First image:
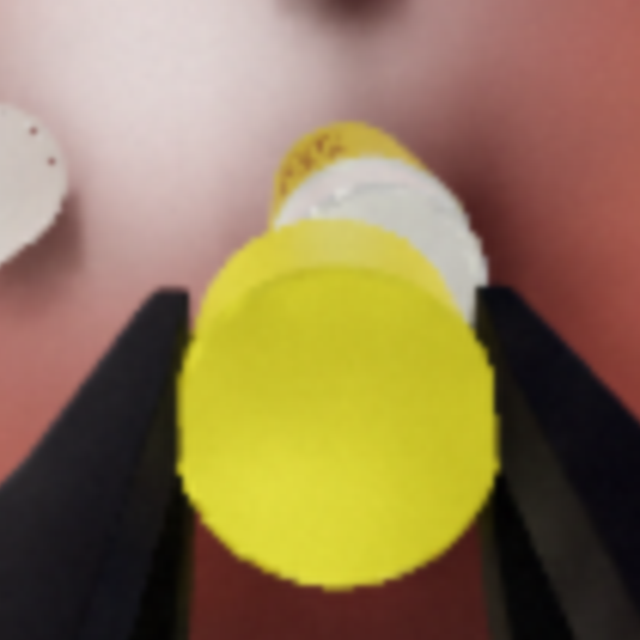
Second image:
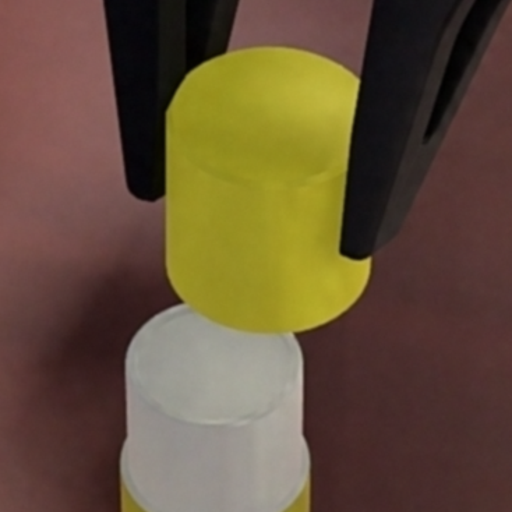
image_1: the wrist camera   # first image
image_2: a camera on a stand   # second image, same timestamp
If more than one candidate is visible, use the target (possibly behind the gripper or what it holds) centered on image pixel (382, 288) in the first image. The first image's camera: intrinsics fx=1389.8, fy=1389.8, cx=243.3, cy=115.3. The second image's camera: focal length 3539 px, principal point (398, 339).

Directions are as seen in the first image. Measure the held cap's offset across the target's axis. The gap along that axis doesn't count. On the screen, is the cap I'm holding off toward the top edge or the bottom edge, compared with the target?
bottom
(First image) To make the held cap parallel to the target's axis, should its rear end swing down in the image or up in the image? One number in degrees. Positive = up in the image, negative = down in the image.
1
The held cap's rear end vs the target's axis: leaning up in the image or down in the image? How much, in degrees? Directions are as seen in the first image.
down, 1°
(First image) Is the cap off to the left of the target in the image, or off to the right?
It's off to the left.
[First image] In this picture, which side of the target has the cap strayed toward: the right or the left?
It has strayed toward the left.
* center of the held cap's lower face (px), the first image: (328, 349)
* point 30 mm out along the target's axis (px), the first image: (406, 352)
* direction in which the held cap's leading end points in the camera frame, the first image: [0.04, -0.08, 1.00]
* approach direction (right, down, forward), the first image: [0.03, -0.06, 1.00]
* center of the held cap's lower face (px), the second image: (268, 262)
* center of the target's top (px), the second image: (214, 360)
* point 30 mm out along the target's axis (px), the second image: (213, 190)
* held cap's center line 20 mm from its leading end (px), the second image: (271, 142)
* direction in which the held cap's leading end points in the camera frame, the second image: [-0.05, 0.70, 0.71]
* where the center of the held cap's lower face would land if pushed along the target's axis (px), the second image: (267, 360)
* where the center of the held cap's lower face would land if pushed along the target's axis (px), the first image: (323, 312)
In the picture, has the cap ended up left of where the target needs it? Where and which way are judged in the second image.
No
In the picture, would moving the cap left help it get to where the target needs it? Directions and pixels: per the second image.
Yes
